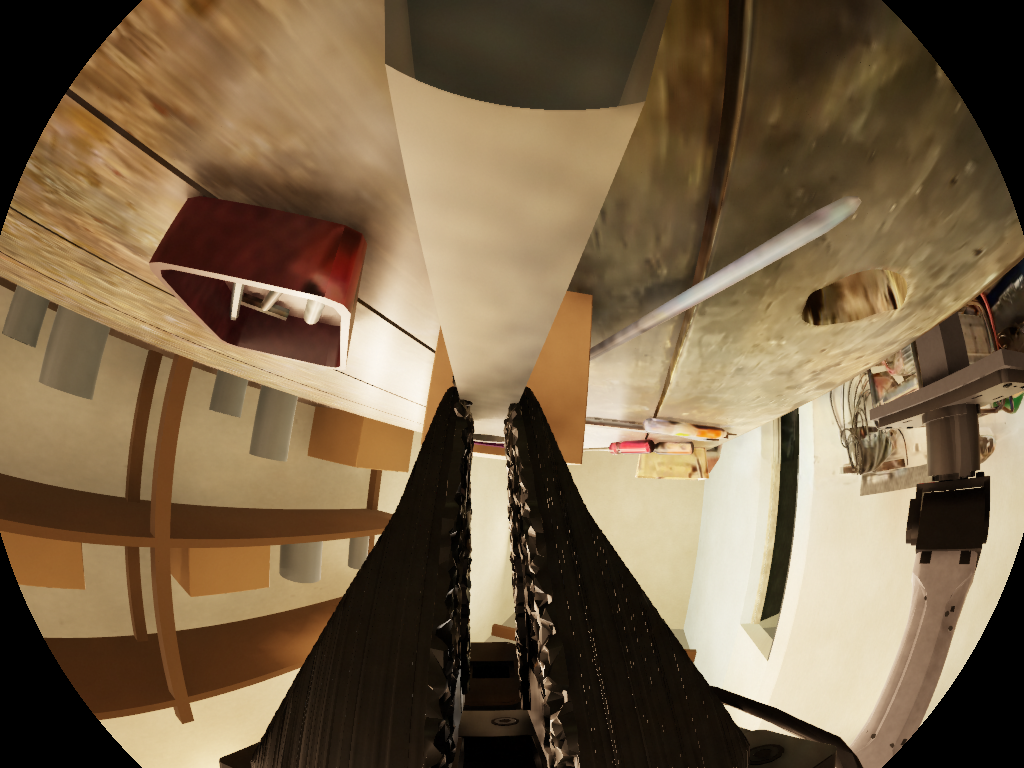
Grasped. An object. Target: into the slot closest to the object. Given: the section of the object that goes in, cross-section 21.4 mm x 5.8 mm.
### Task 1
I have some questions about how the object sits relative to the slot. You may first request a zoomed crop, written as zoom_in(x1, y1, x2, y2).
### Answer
zoom_in(380, 340, 590, 550)
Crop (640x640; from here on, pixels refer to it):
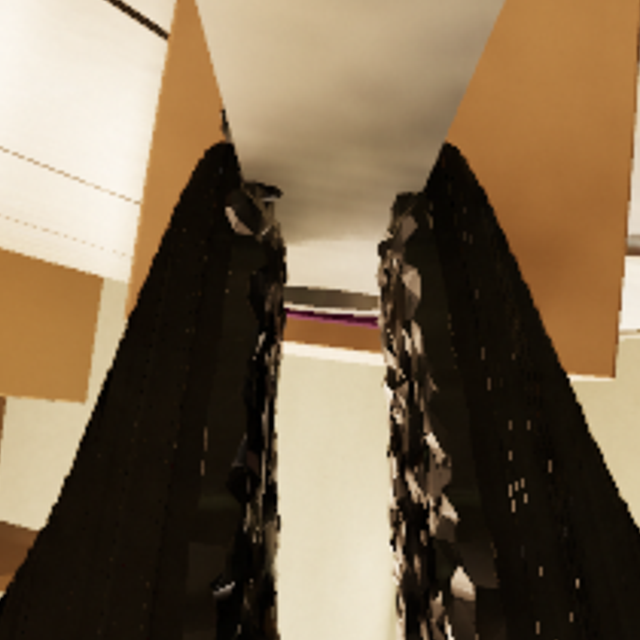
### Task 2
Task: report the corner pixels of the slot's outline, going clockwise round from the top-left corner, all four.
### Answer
(283, 243), (489, 268), (481, 337), (274, 312)
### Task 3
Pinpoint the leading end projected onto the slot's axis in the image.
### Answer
(384, 287)
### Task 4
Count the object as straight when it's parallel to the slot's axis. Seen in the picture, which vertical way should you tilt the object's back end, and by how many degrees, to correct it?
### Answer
Down, 3°
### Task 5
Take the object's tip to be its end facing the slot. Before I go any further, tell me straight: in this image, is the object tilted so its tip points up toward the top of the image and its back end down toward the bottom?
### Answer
No
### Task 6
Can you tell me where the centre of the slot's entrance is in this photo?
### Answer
(382, 290)
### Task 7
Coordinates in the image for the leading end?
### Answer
(325, 285)
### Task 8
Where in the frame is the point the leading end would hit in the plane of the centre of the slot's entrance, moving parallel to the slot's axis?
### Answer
(325, 289)
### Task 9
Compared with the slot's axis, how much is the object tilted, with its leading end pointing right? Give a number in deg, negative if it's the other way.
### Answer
0
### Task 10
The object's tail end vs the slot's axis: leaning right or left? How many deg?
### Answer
0°
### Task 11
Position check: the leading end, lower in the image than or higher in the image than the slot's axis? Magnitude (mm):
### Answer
Higher, 0.1 mm
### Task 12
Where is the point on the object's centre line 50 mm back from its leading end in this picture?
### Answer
(335, 176)
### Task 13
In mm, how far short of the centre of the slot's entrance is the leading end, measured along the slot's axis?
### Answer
Can't tell exactly when looking along the axis: probably 0 to 14 mm. A side view would settle it.
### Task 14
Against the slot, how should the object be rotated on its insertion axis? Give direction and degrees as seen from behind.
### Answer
Clockwise 2°
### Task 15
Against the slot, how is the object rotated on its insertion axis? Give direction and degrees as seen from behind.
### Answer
Anticlockwise 2°
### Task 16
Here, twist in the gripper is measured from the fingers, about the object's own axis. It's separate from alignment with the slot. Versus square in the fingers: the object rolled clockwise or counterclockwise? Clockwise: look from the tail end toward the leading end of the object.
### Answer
Clockwise
